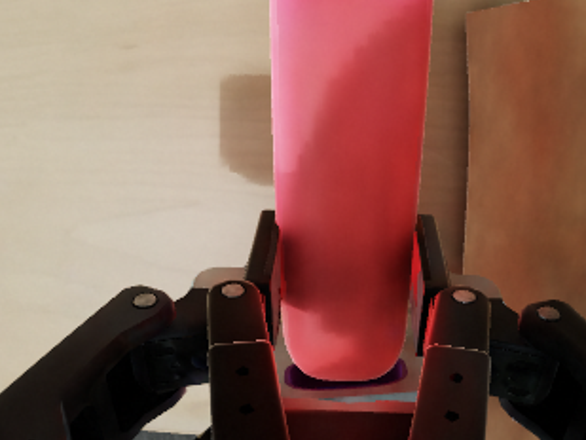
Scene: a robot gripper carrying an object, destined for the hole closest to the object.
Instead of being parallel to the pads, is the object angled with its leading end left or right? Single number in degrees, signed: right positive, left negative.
1
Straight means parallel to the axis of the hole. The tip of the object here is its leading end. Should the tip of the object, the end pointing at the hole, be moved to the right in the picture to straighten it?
Yes
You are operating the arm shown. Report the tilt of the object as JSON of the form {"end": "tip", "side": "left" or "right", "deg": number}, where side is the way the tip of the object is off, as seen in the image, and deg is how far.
{"end": "tip", "side": "left", "deg": 5}
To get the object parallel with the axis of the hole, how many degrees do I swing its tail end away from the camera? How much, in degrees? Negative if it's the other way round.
3
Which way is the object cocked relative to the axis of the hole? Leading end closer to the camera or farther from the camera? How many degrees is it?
farther, 3 degrees
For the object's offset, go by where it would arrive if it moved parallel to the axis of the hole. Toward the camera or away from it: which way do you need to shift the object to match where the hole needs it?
Away
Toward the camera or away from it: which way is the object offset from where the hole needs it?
Toward
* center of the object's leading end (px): [344, 372]
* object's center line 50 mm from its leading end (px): [349, 216]
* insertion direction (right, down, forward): [0.07, 0.95, 0.29]
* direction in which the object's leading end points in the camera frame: [-0.01, 0.94, 0.34]
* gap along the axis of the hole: 3.6 mm
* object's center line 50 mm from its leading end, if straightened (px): [334, 214]
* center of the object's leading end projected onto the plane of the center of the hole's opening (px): [345, 382]
